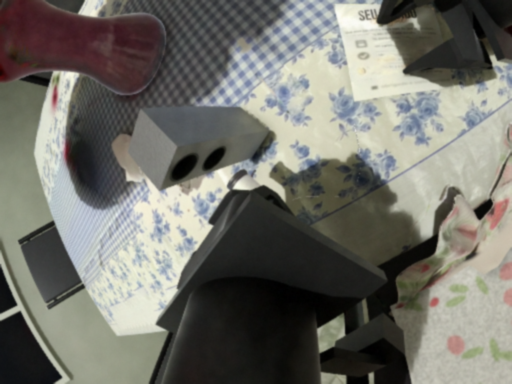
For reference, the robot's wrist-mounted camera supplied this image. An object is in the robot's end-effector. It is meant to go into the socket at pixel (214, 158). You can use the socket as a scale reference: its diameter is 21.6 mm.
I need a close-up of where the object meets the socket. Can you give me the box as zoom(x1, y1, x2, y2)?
zoom(160, 130, 260, 230)
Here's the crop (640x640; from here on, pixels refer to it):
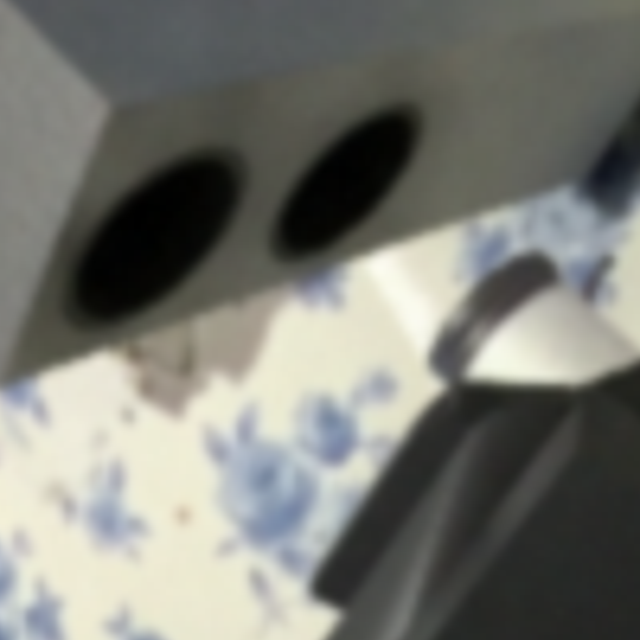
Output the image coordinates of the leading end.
(484, 311)
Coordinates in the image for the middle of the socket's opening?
(347, 184)
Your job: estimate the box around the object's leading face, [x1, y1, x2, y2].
[424, 248, 543, 373]
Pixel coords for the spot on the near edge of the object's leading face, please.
(465, 293)
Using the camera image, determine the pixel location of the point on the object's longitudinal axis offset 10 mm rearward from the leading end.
(541, 364)
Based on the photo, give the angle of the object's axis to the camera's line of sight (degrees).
72.6°
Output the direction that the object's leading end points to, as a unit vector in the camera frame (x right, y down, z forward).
[-0.72, -0.67, 0.20]
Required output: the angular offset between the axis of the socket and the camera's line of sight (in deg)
67.0°
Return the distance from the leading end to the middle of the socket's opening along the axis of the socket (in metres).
0.0200 m
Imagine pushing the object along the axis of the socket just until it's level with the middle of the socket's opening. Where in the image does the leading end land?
(376, 208)
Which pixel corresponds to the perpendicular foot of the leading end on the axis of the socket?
(462, 293)
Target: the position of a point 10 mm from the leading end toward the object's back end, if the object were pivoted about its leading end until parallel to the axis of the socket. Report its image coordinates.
(541, 364)
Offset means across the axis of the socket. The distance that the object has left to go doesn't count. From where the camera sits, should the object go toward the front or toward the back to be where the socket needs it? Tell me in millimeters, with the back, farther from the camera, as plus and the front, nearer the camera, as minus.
-12.3 mm
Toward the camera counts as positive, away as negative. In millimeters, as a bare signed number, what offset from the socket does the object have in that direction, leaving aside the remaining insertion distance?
-12.3
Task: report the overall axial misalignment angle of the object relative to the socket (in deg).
1.5°
